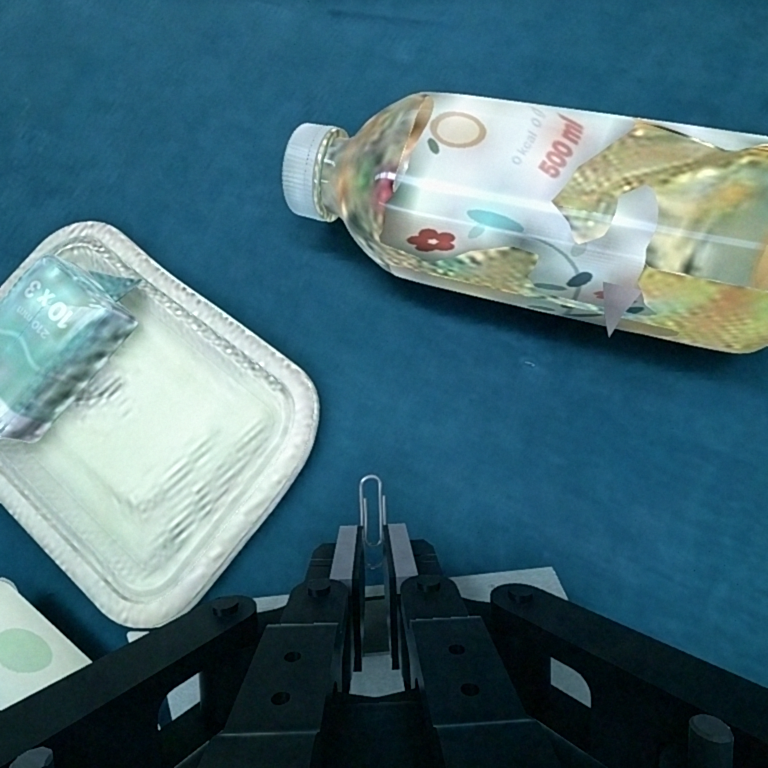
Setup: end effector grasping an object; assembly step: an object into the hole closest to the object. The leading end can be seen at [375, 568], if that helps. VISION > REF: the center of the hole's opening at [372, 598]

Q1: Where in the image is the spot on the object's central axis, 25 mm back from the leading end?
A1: [372, 486]

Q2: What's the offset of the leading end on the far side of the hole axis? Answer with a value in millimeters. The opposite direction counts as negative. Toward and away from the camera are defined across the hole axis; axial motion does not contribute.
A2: -4.8

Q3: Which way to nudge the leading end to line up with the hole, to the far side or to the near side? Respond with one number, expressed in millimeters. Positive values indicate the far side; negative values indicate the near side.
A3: 4.8

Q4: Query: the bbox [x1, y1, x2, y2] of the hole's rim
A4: [357, 594, 387, 602]

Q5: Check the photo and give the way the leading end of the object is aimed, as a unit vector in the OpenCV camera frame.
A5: [0.03, 1.00, 0.09]

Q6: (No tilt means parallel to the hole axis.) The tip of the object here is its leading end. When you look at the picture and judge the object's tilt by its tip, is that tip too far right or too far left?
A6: The tip is too far left.

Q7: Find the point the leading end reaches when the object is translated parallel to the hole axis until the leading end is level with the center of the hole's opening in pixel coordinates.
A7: [381, 604]

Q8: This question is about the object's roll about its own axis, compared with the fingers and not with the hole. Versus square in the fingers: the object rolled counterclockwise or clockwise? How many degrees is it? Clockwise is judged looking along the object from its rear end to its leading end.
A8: counterclockwise, 17.0°

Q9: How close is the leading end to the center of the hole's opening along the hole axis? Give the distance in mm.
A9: 11.6 mm

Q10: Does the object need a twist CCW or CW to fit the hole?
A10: It needs a 24.7° twist CW.

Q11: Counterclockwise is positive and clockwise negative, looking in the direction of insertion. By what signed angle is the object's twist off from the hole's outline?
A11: +24.7°
